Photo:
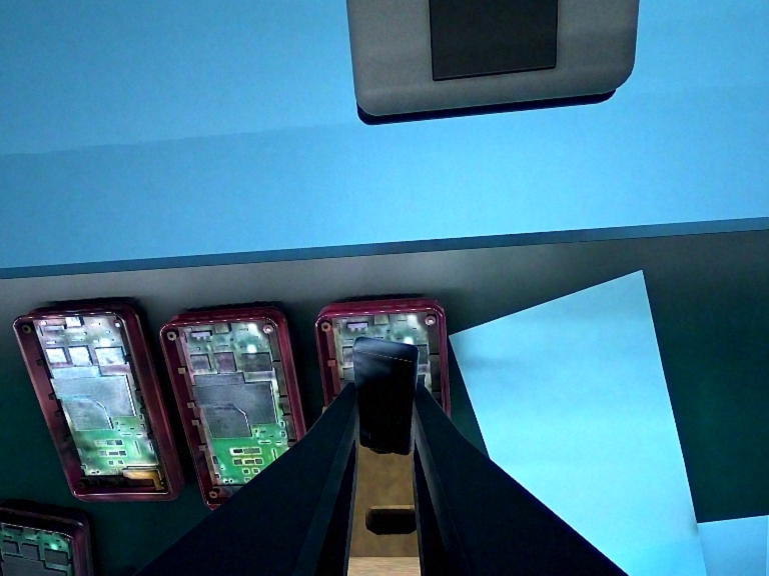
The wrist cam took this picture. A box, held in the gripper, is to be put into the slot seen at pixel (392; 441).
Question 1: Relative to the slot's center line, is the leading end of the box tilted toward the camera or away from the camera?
toward
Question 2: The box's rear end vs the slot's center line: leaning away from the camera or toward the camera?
away
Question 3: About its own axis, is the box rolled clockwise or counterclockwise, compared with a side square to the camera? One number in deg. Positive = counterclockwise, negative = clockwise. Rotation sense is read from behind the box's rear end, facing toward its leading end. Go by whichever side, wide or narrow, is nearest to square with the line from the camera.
-13
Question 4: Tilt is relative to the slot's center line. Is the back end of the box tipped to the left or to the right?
right
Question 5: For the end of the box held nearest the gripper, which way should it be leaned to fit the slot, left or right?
left
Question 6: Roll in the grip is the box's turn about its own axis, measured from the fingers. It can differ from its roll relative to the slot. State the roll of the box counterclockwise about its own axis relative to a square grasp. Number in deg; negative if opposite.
-13
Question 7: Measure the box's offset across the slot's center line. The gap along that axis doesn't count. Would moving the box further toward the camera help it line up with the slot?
No
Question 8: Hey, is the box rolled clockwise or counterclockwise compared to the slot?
clockwise
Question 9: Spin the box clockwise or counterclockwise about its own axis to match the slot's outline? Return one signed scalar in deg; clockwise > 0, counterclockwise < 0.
-12
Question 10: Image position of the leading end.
[385, 445]
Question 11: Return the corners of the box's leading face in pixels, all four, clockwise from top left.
[363, 432], [412, 442], [409, 458], [358, 447]
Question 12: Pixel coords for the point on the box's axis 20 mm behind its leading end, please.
[385, 408]
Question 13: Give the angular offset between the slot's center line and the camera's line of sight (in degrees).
24°
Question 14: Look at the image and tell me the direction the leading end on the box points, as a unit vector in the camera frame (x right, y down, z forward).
[0.00, 0.76, 0.65]
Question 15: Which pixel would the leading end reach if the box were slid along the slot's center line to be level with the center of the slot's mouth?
[395, 477]
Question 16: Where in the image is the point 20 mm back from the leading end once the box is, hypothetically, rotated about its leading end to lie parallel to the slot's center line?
[376, 415]
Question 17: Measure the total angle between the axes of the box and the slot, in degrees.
9°
